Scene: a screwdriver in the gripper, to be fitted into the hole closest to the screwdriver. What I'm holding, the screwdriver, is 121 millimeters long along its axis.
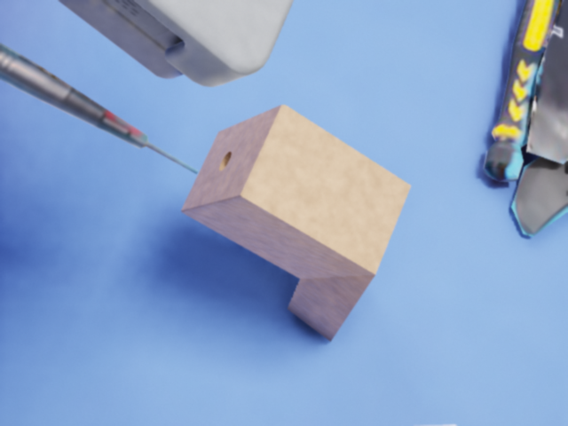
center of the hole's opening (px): (225, 161)
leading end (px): (197, 172)
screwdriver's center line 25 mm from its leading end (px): (127, 132)
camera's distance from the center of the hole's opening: 29.0 cm
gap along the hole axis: 5.6 mm
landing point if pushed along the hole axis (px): (212, 181)
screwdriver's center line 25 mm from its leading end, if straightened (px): (128, 131)
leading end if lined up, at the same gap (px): (210, 152)
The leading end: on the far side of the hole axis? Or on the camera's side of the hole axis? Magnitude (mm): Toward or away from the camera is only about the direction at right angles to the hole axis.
1.1 mm to the far side
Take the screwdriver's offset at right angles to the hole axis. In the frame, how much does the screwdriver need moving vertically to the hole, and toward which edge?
7.5 mm, toward the top edge
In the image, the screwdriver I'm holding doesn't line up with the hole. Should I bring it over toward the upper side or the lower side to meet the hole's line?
upper
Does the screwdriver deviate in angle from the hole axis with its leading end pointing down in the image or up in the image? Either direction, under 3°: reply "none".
none
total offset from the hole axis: 7.5 mm
